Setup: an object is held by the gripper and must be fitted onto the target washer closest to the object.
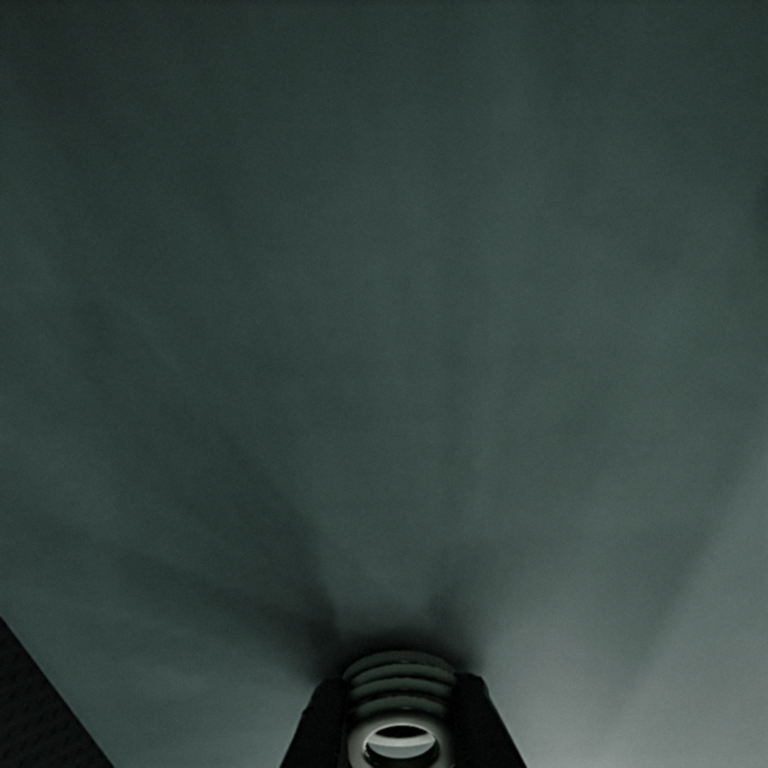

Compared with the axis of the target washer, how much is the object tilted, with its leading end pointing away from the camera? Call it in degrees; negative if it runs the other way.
+10
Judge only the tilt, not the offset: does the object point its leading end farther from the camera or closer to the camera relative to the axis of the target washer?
farther
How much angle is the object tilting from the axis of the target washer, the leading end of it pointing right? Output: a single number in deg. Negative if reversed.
0
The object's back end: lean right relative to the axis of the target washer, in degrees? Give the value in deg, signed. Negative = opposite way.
0
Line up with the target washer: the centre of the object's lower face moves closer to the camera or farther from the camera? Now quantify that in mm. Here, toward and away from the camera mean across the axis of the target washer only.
closer, 0.5 mm
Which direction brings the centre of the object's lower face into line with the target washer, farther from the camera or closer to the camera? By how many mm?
closer, 0.5 mm
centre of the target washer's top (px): (400, 721)
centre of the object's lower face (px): (400, 736)
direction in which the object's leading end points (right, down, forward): [0.00, -0.43, 0.90]
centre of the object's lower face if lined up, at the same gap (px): (401, 735)
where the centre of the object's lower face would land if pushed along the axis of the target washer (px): (400, 722)
